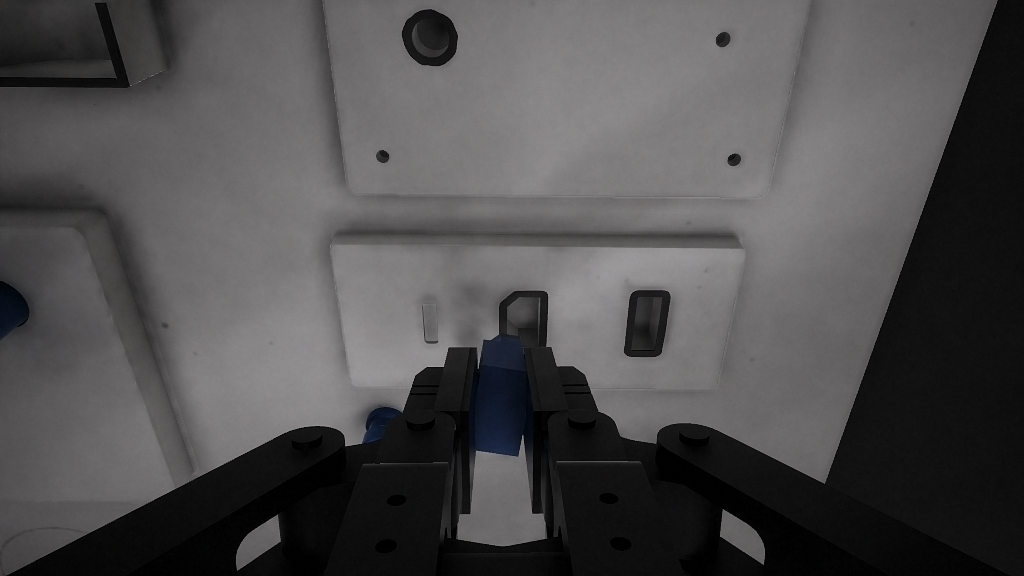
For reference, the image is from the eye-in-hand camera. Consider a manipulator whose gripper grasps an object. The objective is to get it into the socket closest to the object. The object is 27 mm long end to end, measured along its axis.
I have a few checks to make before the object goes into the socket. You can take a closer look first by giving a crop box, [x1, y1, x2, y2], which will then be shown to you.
[420, 230, 680, 490]
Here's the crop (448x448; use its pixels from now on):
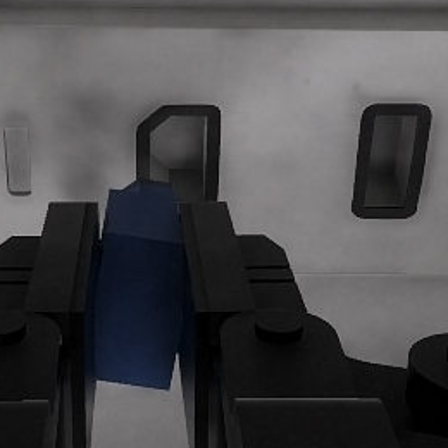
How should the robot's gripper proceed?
Tilt the object's back end 14.6° to the far side, pivoting on its leading end. Move the object 6.3 mm right and 3.1 mm to the far side. Then push it straight in.
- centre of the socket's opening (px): x=177, y=161
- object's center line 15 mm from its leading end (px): x=138, y=274
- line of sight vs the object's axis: 22.8°
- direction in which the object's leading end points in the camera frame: [-0.02, -0.28, 0.96]
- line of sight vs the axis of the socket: 33.7°
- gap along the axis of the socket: 24.3 mm
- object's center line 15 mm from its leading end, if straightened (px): x=135, y=297
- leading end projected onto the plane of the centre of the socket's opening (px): x=141, y=146
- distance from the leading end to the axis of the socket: 7.1 mm
